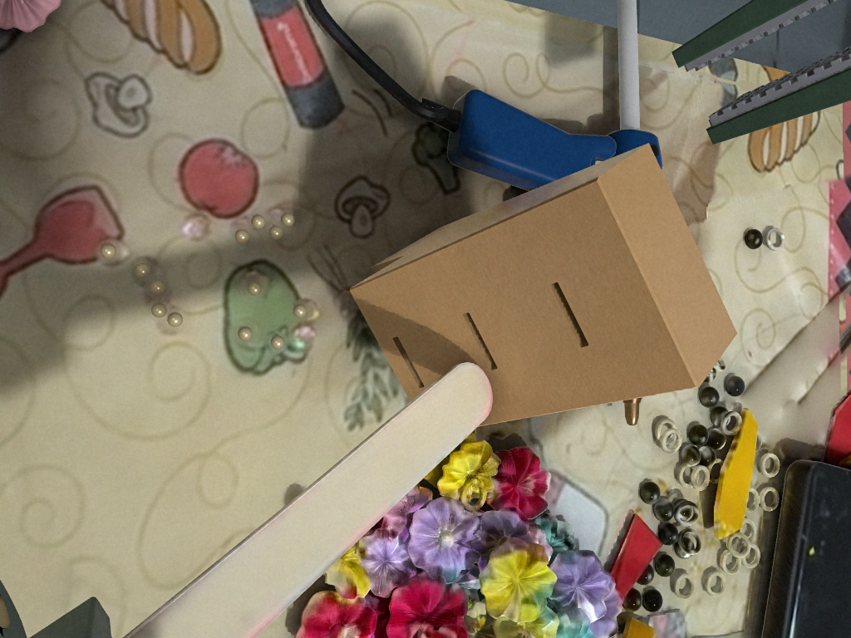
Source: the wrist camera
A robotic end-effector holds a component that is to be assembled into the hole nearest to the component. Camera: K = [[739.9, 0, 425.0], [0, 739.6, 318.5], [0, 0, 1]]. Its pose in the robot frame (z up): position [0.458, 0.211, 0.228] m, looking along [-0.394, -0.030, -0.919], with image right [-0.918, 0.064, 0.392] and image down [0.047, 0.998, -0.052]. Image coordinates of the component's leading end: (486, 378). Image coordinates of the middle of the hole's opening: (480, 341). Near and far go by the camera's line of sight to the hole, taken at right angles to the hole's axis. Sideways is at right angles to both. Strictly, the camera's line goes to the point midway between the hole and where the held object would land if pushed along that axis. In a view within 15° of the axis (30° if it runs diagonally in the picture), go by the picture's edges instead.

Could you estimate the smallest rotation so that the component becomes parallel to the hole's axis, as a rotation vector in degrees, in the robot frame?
[0, 0, 0]

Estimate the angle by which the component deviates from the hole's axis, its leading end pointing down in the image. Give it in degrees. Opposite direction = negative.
0

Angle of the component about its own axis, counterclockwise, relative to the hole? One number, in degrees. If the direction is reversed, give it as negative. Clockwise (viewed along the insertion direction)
-1

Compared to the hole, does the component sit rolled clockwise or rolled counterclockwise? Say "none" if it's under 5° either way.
none

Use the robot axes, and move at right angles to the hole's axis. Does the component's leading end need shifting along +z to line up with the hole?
Yes

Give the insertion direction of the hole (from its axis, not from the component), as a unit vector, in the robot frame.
[-0.84, -0.41, -0.37]

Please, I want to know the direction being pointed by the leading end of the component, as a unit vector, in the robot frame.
[-0.84, -0.40, -0.37]

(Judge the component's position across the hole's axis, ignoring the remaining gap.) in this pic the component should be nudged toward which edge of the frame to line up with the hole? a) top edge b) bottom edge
a

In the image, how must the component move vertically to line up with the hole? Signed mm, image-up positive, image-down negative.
+7.6 mm
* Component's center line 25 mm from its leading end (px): (423, 434)
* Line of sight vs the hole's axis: 45°
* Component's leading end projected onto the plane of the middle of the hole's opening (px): (490, 374)
